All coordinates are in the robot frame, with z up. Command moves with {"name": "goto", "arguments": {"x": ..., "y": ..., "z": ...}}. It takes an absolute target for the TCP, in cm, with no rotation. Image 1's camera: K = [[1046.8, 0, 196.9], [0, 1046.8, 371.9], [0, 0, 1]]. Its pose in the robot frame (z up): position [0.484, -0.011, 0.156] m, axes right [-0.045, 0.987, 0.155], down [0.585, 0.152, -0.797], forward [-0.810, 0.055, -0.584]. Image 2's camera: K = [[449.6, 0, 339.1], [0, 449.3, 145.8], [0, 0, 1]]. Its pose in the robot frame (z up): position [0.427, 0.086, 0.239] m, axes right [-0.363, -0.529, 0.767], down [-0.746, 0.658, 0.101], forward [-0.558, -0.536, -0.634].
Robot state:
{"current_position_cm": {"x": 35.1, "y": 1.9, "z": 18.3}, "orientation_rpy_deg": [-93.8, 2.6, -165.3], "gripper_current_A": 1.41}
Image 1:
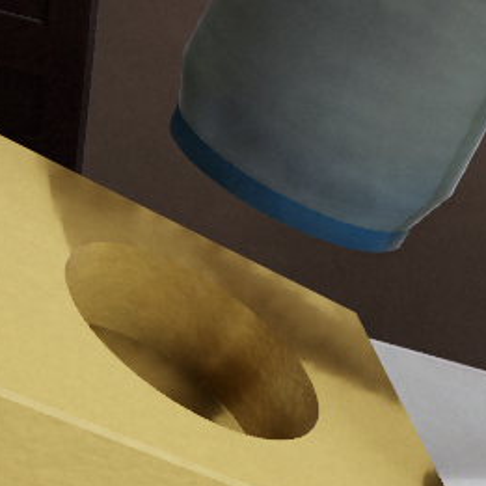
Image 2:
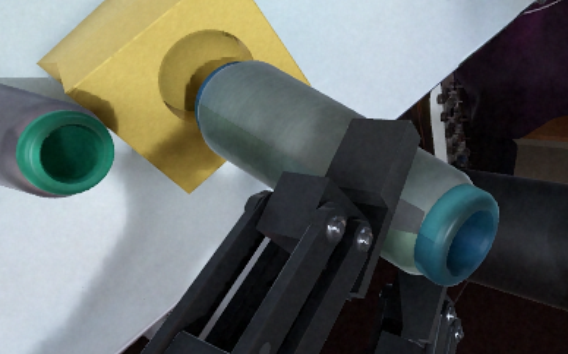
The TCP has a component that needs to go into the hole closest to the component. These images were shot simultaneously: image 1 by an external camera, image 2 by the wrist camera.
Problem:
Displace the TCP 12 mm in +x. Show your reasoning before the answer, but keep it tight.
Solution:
Now at {"x": 35.1, "y": 1.9, "z": 18.3}
Move by {"x": 1.2, "y": 0.0, "z": 0.0}
x: 35.1 + 1.2 = 36.3
y: 1.9 + 0.0 = 1.9
z: 18.3 + 0.0 = 18.3
Answer: {"name": "goto", "arguments": {"x": 36.3, "y": 1.9, "z": 18.3}}
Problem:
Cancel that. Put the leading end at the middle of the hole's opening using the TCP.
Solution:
{"name": "goto", "arguments": {"x": 35.7, "y": 1.1, "z": 16.0}}
